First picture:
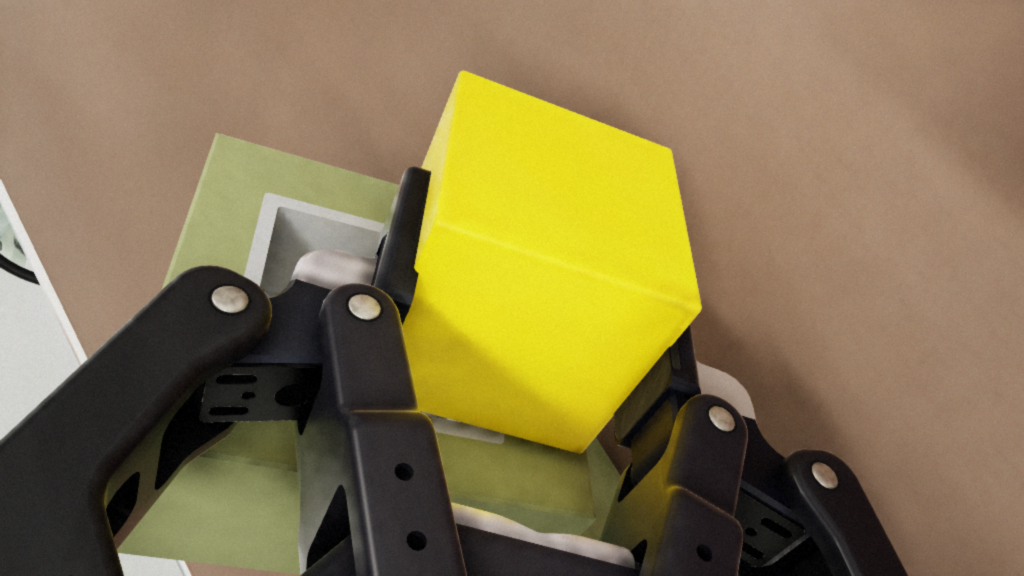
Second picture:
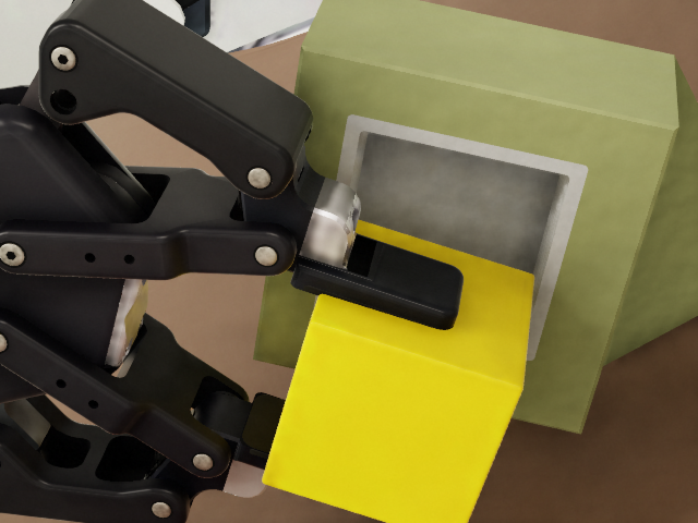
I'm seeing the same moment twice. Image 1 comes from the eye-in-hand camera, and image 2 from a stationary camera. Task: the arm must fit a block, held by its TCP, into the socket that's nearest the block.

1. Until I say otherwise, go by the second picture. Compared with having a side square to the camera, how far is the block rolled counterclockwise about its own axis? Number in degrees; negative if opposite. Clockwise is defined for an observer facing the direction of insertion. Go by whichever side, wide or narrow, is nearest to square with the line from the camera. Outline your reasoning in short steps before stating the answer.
Across its leading end, its midline runs from (321, 293) to (505, 350)
Square to the camera, that would run from (320, 300) to (507, 343)
So it's rolled about 5° clockwise
Answer: -5
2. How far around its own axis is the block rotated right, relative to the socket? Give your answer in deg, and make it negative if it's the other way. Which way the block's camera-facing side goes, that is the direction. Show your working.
Across its leading end, its midline runs from (321, 293) to (505, 350)
Matched to the socket, that would run from (320, 300) to (507, 343)
So it's rolled about 6° right
Answer: 6
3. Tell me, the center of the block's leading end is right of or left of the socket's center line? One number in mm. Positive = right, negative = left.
-3.4
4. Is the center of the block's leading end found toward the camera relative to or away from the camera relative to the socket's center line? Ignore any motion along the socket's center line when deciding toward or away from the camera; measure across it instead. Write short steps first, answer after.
The second picture: leading end at (413, 322), socket at (444, 242)
The first picture: leading end at (481, 339), socket at (377, 310)
Let g be the gap along the axis, d the offset away from the second picture's camera, and s the offset to the right in the second picture
s ≈ -3.4 mm
In the second picture it looks 21.3 mm out along the axis: 0.52 g + 0.86 d + 0.01 s = 21.3
In the first picture it looks 23.9 mm across the axis (right is positive): 0.97 d - 0.25 s = 23.9
Solving: g = 1.7 mm, d = 23.8 mm
Answer: away
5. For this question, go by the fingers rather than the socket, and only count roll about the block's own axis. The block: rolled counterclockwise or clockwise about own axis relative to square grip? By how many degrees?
counterclockwise, 1 deg
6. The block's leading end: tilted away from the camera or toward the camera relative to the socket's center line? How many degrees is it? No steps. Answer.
away, 1 deg
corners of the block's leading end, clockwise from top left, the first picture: (393, 236), (576, 295), (582, 456), (358, 396)
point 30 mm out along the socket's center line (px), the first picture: (420, 213)
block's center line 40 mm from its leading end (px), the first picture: (554, 212)
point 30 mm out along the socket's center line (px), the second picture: (430, 309)
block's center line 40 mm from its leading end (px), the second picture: (392, 415)
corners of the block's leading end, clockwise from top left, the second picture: (346, 213), (536, 273), (476, 423), (299, 367)
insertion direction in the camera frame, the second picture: [0.16, -0.52, 0.84]
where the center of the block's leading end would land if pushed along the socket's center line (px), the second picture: (414, 318)
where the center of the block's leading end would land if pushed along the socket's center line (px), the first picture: (478, 344)
